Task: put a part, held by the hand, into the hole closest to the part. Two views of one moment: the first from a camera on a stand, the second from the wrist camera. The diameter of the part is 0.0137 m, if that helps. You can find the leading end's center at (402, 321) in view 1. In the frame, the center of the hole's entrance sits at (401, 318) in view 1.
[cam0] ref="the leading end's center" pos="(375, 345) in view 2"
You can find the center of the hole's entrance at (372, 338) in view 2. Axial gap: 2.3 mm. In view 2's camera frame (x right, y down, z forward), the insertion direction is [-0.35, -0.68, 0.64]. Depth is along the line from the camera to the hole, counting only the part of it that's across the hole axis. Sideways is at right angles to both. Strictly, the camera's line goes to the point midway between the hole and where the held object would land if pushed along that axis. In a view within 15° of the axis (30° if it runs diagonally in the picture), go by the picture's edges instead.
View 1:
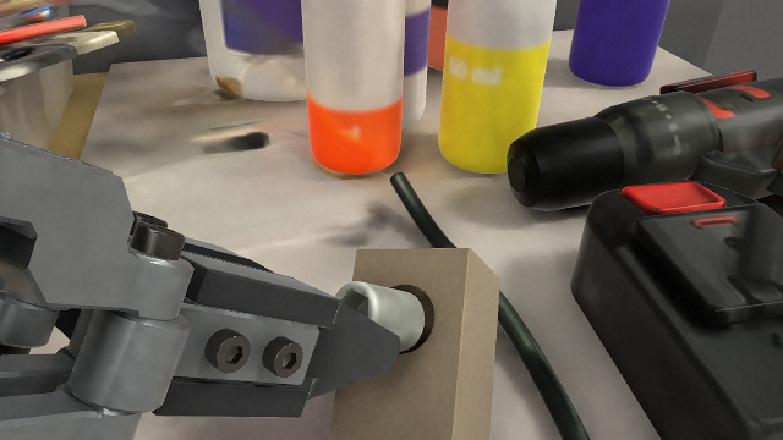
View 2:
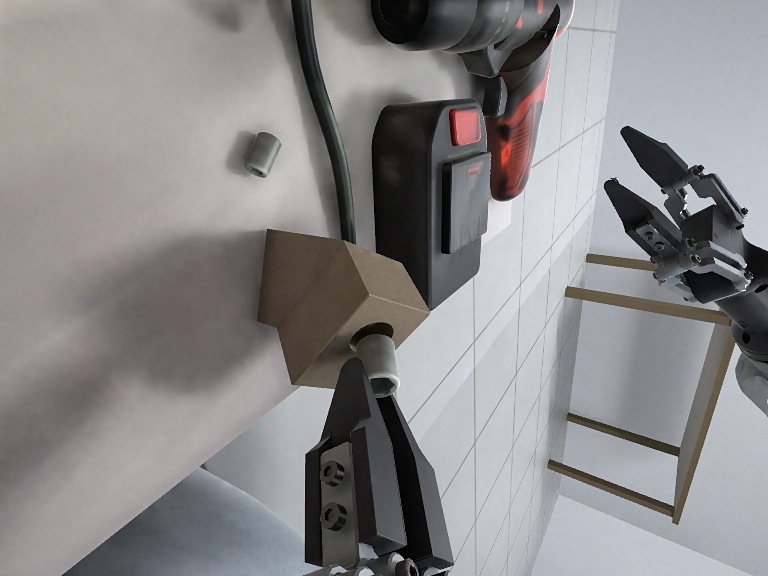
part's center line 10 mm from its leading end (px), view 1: (374, 316)
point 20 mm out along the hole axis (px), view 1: (364, 298)
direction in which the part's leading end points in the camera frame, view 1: [0.63, 0.23, 0.74]
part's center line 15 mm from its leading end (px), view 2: (378, 380)
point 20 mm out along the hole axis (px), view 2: (392, 384)
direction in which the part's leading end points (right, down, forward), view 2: [-0.09, -0.67, 0.73]
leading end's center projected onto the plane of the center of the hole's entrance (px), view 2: (373, 340)
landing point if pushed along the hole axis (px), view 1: (406, 323)
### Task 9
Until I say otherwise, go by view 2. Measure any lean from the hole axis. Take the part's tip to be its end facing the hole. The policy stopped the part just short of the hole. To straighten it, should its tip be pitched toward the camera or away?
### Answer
Its tip should be pitched toward the camera.
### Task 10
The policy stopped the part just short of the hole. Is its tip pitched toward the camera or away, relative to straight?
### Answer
Its tip is pitched away from the camera.
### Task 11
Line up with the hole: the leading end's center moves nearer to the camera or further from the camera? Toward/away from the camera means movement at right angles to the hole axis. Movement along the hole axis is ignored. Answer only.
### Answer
nearer
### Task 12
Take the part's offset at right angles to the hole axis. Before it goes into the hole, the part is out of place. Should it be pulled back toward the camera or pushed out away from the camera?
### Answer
Pulled back
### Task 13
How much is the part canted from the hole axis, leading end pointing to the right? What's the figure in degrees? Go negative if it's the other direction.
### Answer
14
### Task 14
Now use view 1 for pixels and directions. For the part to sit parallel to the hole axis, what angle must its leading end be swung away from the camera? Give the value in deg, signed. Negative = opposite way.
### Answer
11
